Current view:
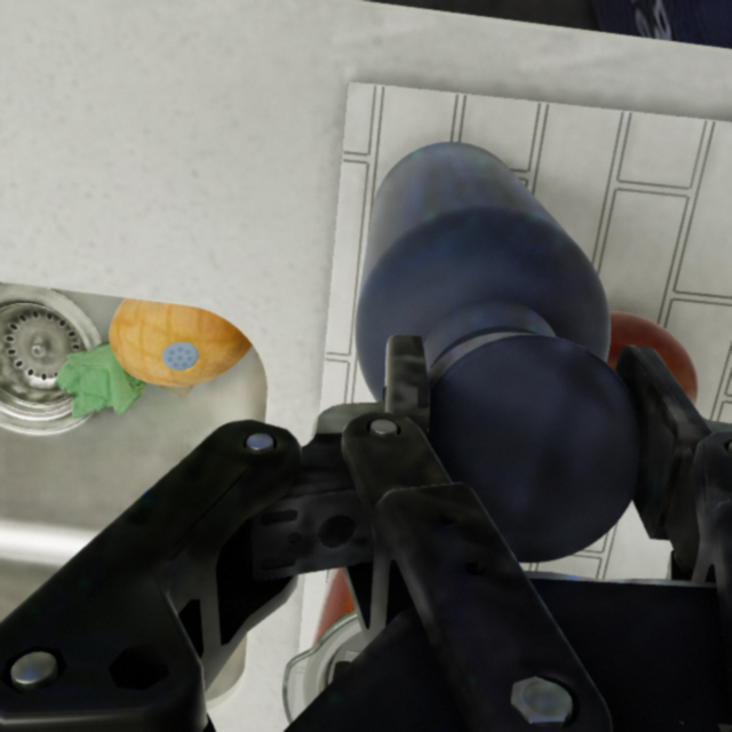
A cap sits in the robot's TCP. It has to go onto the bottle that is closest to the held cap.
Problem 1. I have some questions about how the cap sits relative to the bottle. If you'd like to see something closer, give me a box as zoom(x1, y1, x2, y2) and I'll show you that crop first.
zoom(330, 280, 660, 610)
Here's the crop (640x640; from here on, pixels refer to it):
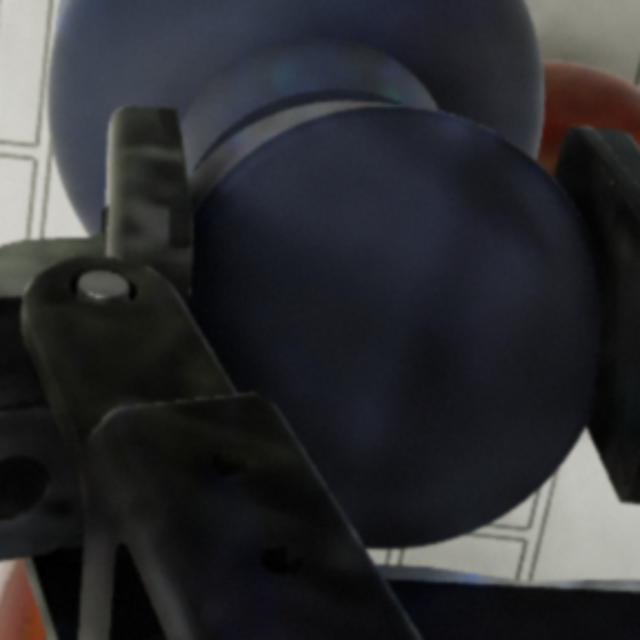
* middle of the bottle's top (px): (328, 233)
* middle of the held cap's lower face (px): (340, 292)
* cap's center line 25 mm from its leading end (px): (383, 327)
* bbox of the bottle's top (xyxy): [177, 90, 483, 368]
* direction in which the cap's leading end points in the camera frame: [0.01, -0.06, 1.00]
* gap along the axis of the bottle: 15.4 mm
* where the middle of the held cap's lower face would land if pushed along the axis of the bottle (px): (325, 236)
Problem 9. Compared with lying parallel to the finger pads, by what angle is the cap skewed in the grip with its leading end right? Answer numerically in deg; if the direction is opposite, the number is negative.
-0.2
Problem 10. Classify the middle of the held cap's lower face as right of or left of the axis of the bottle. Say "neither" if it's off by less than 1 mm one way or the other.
neither
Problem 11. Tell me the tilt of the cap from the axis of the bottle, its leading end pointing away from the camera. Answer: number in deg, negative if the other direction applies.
16.8
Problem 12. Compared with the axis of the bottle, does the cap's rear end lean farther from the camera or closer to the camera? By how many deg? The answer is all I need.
closer, 16.8°
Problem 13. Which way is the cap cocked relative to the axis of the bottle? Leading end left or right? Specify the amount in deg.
left, 6.9°
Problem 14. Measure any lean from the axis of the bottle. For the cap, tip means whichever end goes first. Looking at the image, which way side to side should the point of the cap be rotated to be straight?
Right
